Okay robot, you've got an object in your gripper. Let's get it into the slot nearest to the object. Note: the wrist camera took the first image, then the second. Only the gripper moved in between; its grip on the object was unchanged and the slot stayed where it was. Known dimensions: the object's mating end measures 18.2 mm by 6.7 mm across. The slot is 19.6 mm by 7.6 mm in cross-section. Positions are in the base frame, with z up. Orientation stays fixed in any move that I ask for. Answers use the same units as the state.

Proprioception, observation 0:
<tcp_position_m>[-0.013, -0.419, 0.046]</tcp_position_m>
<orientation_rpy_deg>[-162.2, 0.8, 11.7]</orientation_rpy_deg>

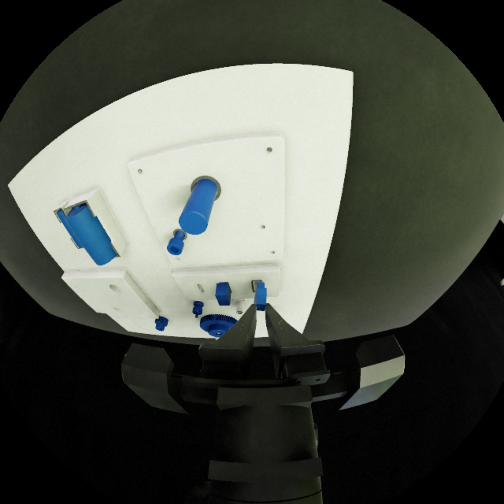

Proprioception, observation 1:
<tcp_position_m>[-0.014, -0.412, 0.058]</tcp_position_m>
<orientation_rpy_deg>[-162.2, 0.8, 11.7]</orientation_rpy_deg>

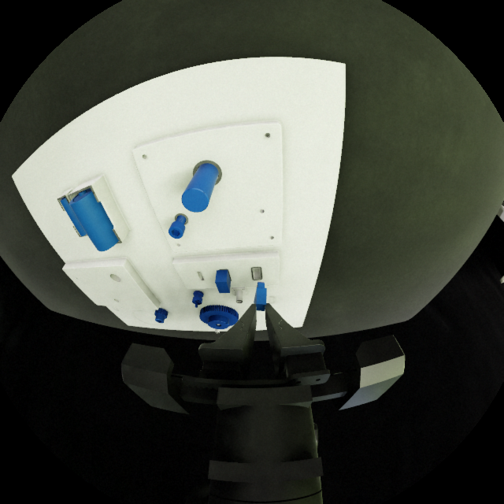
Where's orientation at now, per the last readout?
[-162.2, 0.8, 11.7]
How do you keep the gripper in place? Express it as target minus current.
[0.000, 0.000, 0.000]
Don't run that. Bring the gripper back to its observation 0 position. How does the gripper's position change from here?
[0.001, -0.007, -0.012]
